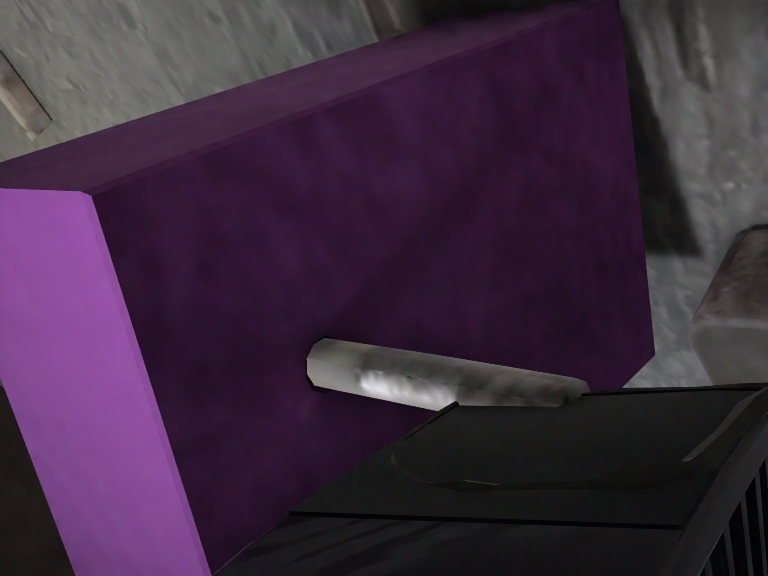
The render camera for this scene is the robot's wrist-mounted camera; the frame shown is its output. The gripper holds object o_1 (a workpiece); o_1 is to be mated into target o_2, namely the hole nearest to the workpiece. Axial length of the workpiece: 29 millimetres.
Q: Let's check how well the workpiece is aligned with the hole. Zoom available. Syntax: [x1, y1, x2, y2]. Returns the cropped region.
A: [220, 120, 570, 470]
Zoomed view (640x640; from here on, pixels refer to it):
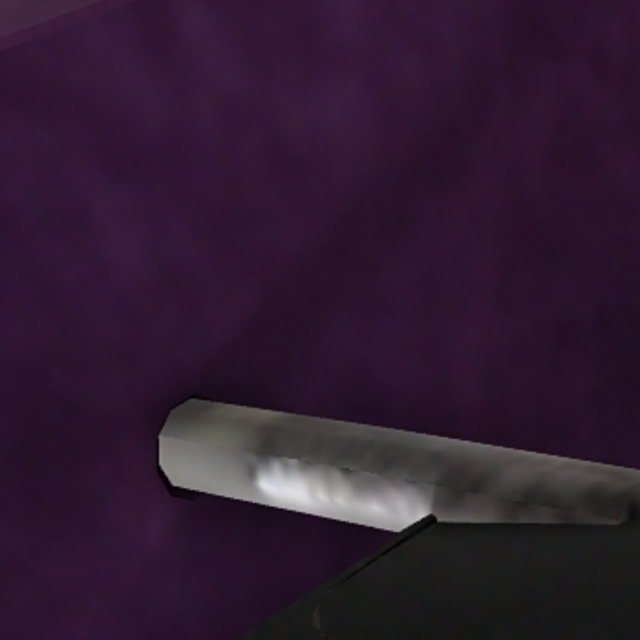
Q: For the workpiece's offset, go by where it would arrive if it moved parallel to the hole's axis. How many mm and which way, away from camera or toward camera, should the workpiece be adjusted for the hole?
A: 1 mm away from the camera.
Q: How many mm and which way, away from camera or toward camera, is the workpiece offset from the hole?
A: 1 mm toward the camera.
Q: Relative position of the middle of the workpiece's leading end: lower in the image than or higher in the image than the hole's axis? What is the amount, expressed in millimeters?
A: 0 mm
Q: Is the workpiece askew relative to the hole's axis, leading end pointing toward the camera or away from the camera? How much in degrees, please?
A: 4° away
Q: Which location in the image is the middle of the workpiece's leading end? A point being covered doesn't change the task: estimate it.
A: x=192, y=444
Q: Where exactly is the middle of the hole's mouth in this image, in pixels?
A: x=194, y=446
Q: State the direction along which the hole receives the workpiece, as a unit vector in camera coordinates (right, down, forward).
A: [-0.75, -0.09, 0.66]
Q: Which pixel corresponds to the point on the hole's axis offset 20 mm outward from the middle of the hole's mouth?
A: x=499, y=508
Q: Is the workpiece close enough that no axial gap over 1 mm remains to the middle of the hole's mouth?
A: Yes
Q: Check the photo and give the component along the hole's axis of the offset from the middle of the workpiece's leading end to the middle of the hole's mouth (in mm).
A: 0
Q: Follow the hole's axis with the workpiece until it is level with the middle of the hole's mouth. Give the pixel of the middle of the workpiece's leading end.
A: x=186, y=443
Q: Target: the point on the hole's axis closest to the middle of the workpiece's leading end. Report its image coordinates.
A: x=200, y=447
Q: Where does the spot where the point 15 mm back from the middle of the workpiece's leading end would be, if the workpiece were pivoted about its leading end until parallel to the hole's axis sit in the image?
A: x=413, y=488
